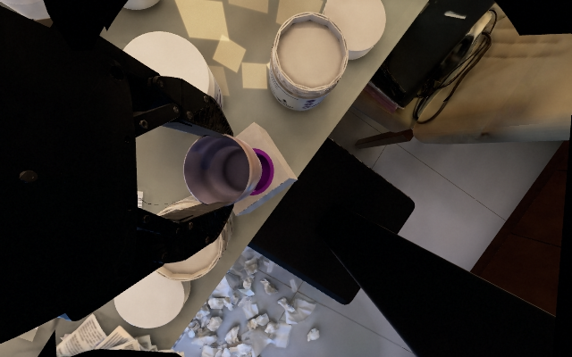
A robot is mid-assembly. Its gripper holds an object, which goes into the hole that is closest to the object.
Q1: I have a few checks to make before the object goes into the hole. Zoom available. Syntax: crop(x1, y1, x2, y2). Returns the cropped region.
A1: crop(200, 120, 300, 220)
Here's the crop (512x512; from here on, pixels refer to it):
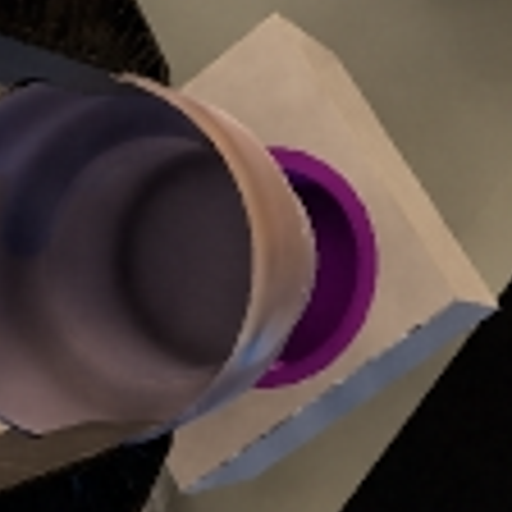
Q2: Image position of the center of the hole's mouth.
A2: [264, 267]
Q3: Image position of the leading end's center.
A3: [217, 258]
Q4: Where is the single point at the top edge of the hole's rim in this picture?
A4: [282, 167]
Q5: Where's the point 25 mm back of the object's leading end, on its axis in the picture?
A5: [165, 259]
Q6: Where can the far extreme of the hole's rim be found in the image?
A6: [177, 250]
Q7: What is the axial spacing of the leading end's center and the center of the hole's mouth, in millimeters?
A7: 21.4
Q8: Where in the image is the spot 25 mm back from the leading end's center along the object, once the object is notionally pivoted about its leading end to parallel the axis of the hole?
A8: [153, 246]
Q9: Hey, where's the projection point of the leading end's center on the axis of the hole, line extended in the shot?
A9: [219, 258]
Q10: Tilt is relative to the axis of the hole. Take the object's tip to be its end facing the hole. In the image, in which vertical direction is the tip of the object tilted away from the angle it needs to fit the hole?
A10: Up
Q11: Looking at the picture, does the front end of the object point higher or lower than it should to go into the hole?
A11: higher
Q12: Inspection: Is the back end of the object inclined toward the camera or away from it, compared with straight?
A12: The back end is inclined 7° toward the camera.
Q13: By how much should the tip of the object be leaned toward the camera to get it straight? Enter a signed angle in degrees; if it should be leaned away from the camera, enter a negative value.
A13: 7°
